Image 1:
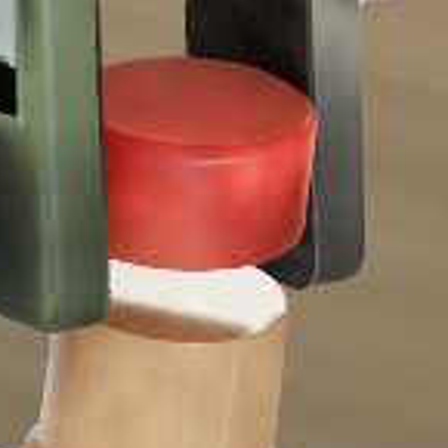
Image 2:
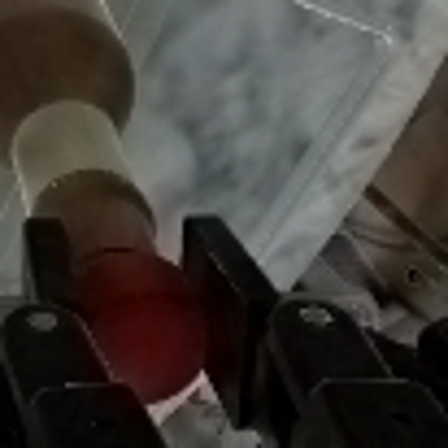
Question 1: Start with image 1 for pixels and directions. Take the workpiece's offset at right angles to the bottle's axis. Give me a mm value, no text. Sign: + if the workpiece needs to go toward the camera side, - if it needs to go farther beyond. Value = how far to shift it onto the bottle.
2.9
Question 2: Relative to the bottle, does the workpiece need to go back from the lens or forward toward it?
Forward toward the lens, 2.9 mm.
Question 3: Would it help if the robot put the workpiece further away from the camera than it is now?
No
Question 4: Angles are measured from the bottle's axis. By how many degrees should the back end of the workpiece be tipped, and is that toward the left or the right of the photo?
3°, toward the right.
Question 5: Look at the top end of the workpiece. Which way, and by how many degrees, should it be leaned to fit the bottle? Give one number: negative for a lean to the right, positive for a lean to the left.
-3°
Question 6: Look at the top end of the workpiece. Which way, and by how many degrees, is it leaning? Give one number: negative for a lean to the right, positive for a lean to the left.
+3°
